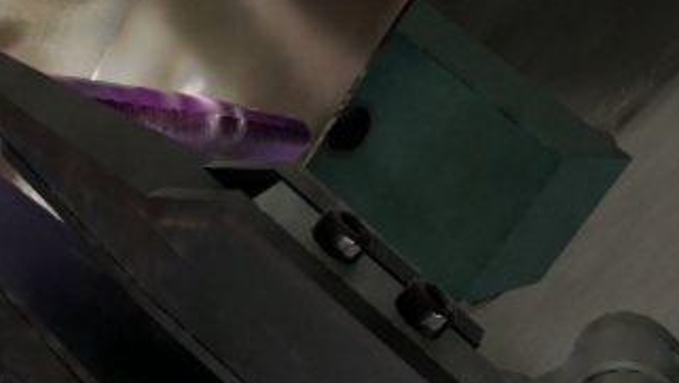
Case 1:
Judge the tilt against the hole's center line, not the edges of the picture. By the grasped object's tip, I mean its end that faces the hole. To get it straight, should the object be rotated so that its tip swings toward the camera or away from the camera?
Toward the camera
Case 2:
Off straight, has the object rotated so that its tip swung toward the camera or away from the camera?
Away from the camera
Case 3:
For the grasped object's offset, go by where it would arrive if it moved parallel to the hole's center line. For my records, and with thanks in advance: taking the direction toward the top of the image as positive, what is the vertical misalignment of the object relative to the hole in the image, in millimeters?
-2.6 mm
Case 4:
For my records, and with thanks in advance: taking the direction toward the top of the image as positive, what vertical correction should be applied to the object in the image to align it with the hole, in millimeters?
+2.6 mm
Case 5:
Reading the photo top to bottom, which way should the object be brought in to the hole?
Toward the top
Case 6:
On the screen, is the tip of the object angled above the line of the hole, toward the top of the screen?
No
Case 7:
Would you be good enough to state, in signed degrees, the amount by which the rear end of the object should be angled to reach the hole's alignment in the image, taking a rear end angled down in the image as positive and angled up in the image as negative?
+3°
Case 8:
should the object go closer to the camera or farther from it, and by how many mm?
farther from the camera, 2.4 mm
